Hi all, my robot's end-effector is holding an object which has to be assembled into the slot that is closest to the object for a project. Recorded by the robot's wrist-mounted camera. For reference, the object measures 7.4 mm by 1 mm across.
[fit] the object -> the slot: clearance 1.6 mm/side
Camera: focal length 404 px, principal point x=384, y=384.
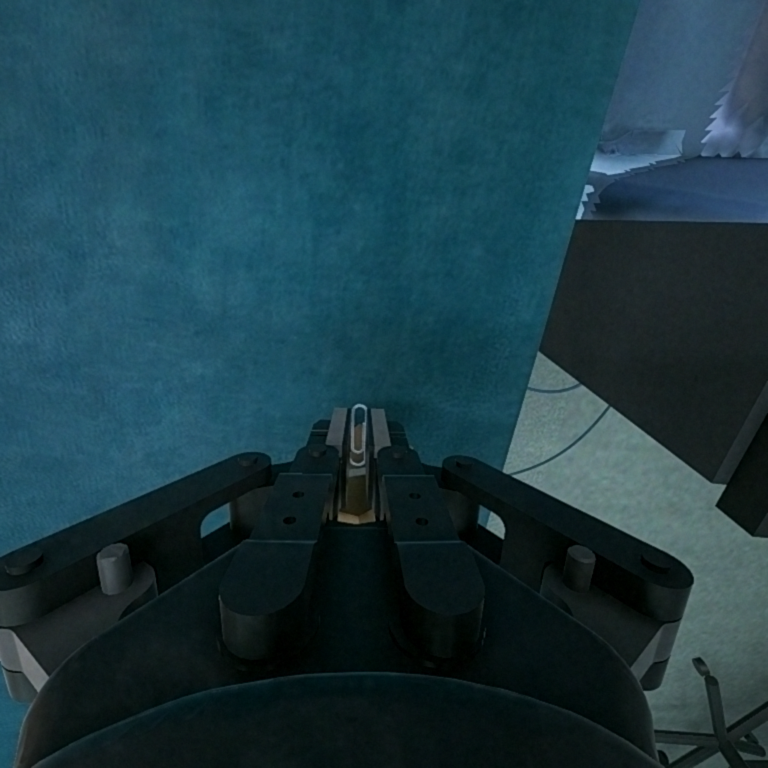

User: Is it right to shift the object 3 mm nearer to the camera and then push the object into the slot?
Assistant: No. Tilt the object's tail end 11° to the left, pivoting on its leading end. Turn it 6° anticlockwise, as seen from its tail end. Then make that move, and slide it straight in.

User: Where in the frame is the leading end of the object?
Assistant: x=357, y=465

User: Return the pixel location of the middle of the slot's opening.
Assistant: x=358, y=471

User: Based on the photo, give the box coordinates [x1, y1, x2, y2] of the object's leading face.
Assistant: [350, 464, 364, 466]

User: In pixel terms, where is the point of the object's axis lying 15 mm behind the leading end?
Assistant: x=358, y=433

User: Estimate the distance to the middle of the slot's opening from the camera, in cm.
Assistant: 16.9 cm

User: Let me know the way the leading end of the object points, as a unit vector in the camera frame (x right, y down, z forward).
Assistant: [-0.05, 0.93, 0.37]

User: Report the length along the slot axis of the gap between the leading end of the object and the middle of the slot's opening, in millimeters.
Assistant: 1

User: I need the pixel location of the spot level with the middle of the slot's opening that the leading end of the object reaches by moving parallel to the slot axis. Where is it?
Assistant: x=357, y=467
